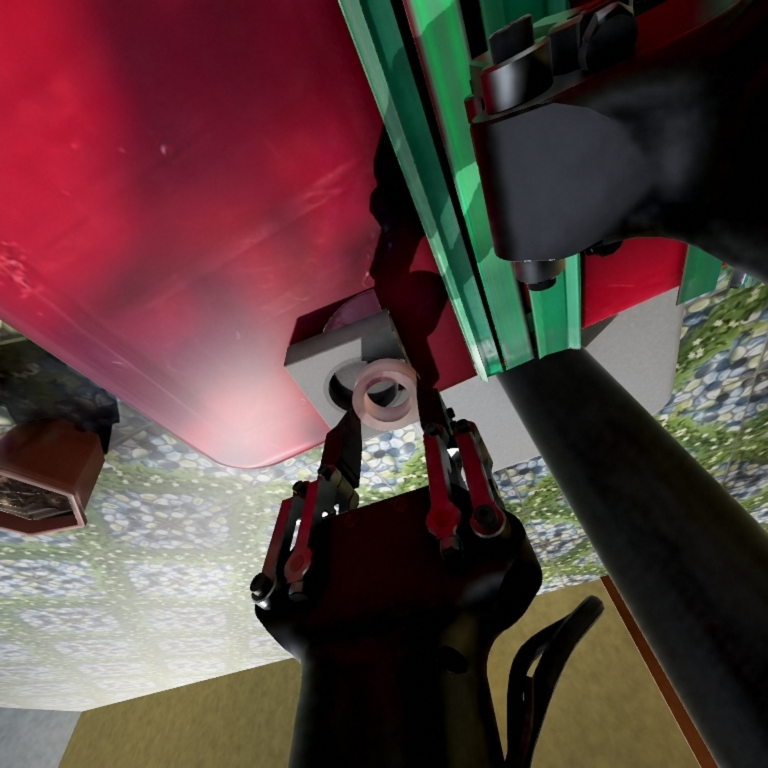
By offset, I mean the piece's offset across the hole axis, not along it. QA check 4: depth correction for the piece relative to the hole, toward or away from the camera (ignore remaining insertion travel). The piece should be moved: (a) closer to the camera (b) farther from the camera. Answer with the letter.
b

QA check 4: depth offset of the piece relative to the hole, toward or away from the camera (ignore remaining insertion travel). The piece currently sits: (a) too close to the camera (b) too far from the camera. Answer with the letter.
a

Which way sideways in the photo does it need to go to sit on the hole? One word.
left

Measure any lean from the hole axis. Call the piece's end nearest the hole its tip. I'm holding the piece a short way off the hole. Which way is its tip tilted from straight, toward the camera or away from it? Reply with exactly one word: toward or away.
away

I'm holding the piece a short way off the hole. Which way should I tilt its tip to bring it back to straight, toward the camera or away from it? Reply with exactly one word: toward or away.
toward

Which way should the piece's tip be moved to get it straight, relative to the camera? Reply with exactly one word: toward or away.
toward

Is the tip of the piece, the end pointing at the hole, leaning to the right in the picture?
Yes

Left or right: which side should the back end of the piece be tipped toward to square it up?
Right
